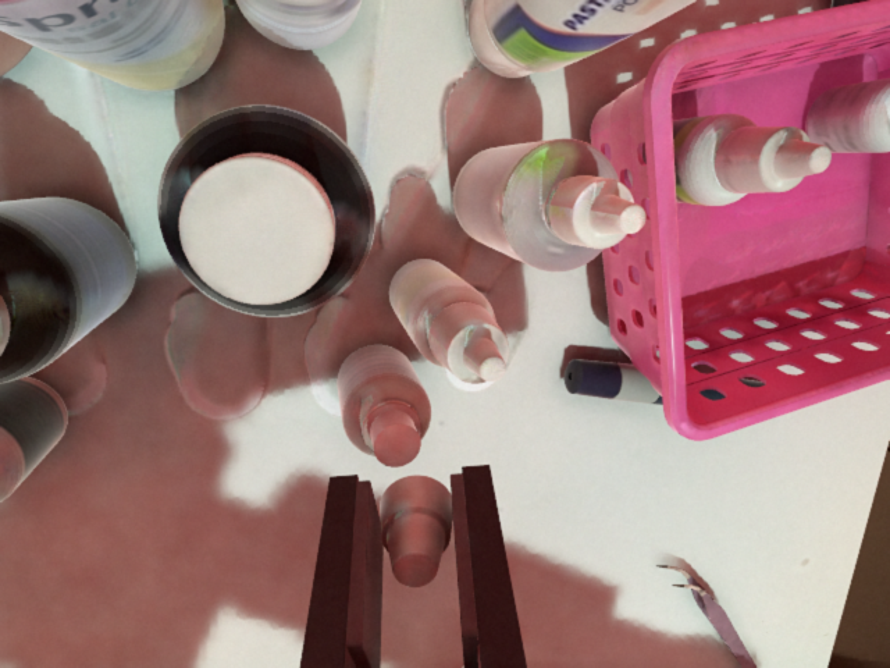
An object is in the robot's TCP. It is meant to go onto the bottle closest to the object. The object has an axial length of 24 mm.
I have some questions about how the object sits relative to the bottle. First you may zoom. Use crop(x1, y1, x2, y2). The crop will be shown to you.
crop(310, 410, 530, 630)
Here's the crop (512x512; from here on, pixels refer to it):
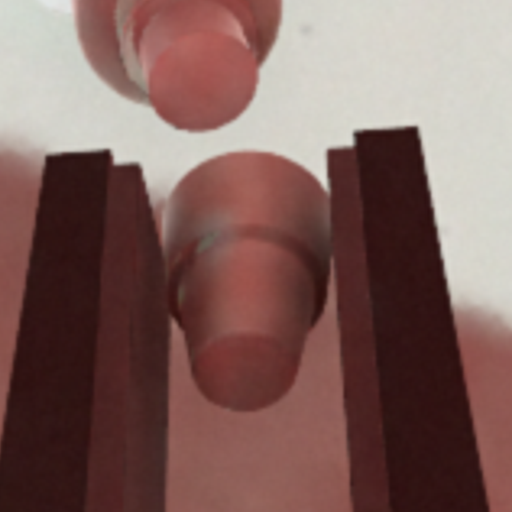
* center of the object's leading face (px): (249, 222)
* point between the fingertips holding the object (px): (243, 218)
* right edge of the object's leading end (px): (332, 202)
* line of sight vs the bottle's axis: 30°
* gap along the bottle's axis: 21 mm
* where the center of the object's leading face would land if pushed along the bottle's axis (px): (218, 128)
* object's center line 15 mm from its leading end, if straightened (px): (276, 306)
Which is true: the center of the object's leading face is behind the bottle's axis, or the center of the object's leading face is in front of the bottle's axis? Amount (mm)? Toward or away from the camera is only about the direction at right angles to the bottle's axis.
7 mm behind
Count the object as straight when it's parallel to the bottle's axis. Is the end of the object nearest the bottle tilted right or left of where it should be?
right
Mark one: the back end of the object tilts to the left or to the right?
left
